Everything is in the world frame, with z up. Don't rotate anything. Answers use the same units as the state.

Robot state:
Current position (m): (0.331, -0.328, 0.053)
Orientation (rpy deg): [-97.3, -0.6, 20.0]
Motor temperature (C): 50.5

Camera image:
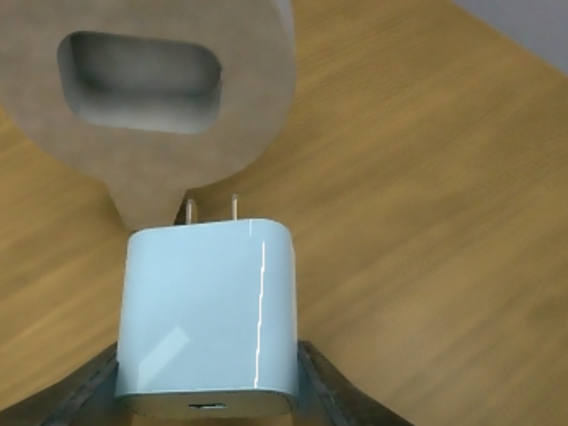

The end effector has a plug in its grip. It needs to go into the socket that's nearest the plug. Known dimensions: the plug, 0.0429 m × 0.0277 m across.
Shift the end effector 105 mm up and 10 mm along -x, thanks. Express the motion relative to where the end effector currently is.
(-0.010, 0.000, 0.105)
